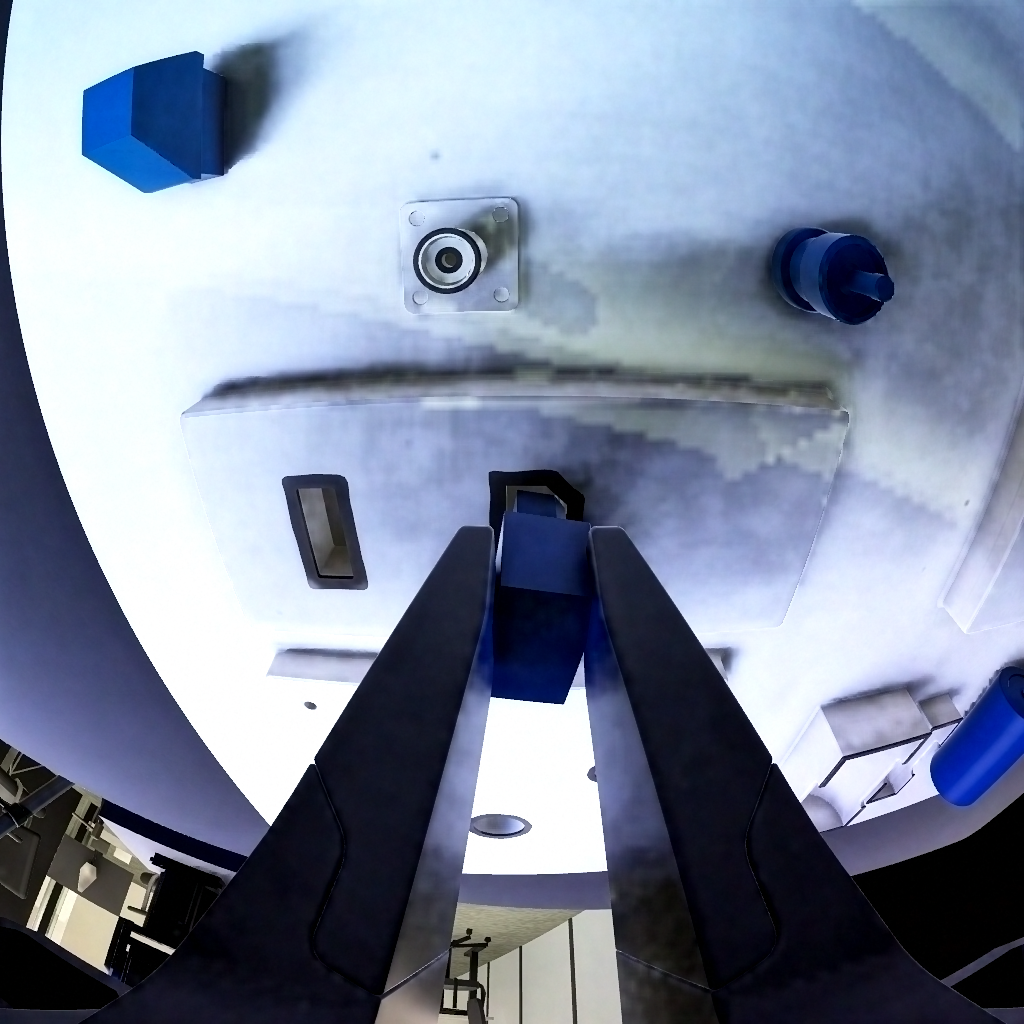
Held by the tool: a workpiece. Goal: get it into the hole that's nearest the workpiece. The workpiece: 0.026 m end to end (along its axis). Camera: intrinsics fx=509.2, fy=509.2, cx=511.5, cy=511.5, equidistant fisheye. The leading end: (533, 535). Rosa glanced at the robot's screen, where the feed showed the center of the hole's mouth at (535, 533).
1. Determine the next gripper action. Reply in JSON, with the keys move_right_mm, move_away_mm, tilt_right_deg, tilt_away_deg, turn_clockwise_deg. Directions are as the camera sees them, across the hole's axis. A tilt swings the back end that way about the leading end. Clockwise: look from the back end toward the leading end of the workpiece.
{"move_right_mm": 0.5, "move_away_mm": 0.2, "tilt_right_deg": 1, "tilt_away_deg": -1, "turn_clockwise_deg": 0}
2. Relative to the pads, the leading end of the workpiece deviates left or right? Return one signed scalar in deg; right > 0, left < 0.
0
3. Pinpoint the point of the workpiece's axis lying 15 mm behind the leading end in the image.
(534, 595)
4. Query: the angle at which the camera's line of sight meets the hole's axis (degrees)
34
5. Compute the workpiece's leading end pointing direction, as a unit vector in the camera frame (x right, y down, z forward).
[0.02, -0.54, 0.84]
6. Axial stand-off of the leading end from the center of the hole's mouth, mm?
0.7 mm
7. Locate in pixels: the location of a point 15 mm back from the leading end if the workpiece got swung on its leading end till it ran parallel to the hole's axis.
(536, 593)
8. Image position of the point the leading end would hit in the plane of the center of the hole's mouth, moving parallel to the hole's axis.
(532, 533)
